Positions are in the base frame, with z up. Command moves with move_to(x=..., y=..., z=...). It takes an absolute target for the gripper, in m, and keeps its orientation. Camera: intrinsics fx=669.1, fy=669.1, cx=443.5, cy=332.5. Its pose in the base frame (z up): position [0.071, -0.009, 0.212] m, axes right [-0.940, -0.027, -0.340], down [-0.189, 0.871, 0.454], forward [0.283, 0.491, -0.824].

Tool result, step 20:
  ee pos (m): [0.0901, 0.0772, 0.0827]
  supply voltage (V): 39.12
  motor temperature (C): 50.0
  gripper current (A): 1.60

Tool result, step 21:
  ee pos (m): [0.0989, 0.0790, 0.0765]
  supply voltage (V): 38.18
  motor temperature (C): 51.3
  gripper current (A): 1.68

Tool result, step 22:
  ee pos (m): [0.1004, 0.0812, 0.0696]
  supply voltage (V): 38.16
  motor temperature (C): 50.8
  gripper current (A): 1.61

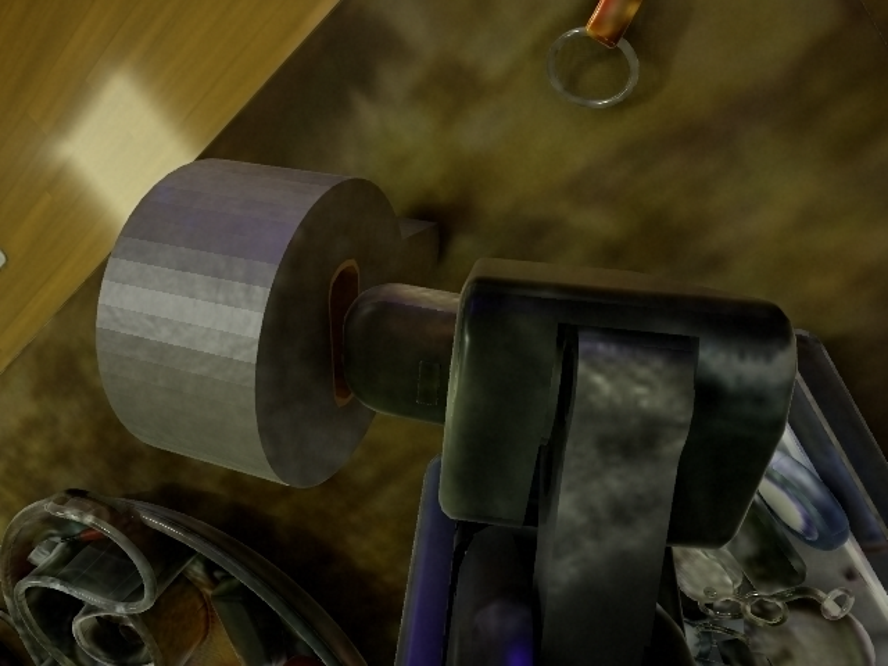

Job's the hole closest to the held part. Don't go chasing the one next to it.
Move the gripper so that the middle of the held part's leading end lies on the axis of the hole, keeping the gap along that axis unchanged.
move_to(x=0.1004, y=0.0838, z=0.0624)
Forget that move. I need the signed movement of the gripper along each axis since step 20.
[0.0103, 0.0040, -0.0131]
